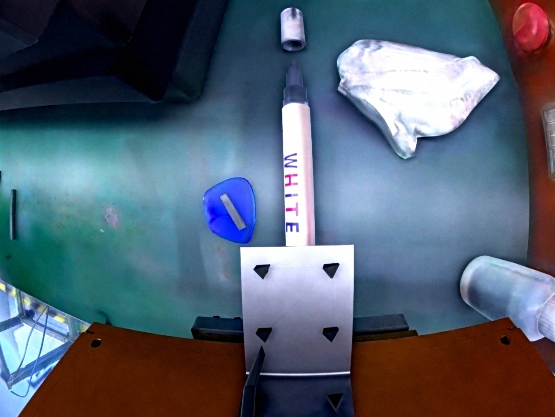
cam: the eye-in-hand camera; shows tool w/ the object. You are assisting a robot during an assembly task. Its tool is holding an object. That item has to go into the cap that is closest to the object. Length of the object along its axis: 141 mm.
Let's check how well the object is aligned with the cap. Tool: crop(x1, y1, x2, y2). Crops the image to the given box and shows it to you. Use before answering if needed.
crop(220, 20, 320, 120)
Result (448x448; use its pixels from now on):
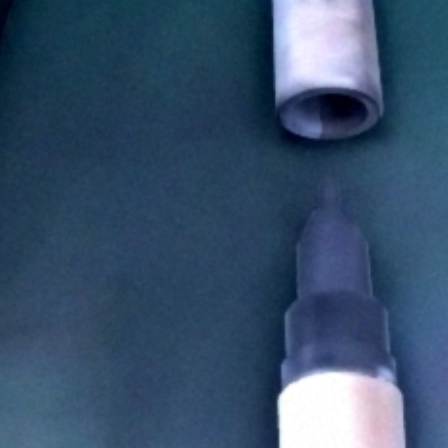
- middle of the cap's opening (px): (329, 114)
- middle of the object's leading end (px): (328, 176)
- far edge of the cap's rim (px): (330, 133)
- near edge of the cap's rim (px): (328, 93)
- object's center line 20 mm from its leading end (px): (335, 299)
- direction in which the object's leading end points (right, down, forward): [-0.03, -1.00, 0.03]
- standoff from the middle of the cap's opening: 11.9 mm
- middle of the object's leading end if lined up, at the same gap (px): (333, 182)
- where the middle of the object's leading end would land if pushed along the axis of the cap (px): (324, 107)

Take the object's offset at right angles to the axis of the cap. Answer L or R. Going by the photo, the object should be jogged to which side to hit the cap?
R

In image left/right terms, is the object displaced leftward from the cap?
Yes

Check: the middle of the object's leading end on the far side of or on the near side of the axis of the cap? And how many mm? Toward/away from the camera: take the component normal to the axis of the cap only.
near side, 1.9 mm

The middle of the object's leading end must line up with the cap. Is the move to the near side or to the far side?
far side

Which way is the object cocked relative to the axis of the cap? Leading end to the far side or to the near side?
far side

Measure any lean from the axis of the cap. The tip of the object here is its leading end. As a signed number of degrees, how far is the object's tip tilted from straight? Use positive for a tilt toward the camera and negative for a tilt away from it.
-2.8°
